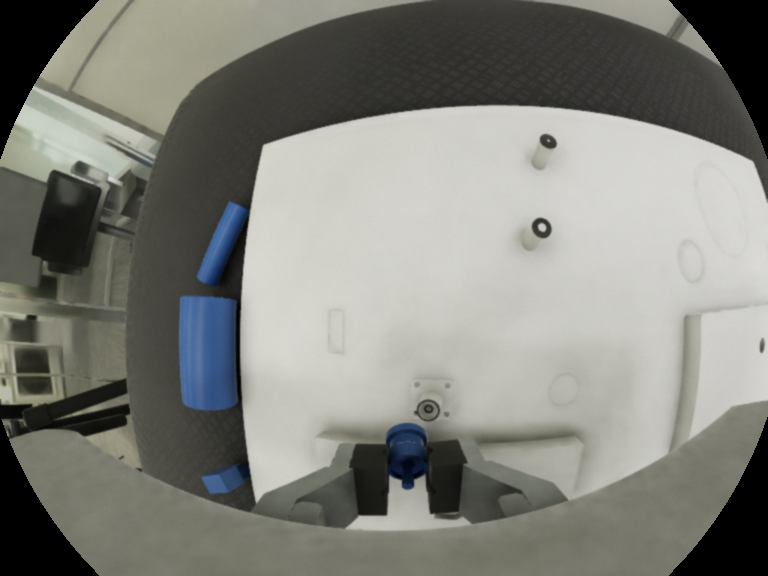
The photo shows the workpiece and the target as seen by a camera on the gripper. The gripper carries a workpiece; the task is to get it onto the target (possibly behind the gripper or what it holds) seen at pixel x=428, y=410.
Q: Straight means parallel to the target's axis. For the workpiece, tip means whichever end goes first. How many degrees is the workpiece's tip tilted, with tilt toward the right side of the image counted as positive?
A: -18°
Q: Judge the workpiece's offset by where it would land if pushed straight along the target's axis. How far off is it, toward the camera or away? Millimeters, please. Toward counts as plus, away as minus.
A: -10.5 mm
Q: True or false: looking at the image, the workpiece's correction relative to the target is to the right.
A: True
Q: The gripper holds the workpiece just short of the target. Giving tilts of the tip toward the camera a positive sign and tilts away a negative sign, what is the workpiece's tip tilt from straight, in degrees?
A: +17°
